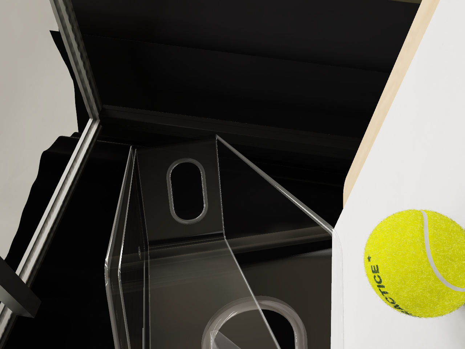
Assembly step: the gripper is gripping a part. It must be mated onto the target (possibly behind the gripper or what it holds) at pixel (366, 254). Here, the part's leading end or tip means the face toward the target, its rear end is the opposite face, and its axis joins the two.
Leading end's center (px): (254,236)
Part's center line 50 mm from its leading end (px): (173,247)
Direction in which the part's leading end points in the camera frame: [0.98, -0.12, 0.17]
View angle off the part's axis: 78°
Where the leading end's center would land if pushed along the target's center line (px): (370,253)
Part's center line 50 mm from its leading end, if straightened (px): (175,224)
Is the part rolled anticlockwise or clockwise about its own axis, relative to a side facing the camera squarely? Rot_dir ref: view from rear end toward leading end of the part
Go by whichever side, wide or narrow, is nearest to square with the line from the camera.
Clockwise
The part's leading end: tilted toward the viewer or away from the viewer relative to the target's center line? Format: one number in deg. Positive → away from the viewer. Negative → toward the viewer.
11
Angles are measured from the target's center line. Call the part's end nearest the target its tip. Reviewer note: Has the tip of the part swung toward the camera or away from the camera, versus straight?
The tip has swung 11° away from the camera.
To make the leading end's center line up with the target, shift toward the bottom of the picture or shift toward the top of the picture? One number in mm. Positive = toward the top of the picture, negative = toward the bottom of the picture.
-1
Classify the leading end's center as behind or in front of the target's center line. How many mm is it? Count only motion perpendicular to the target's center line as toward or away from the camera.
Unclear from this view: probably between 12 mm in front and 2 mm in front. A closer look or another angle would help.
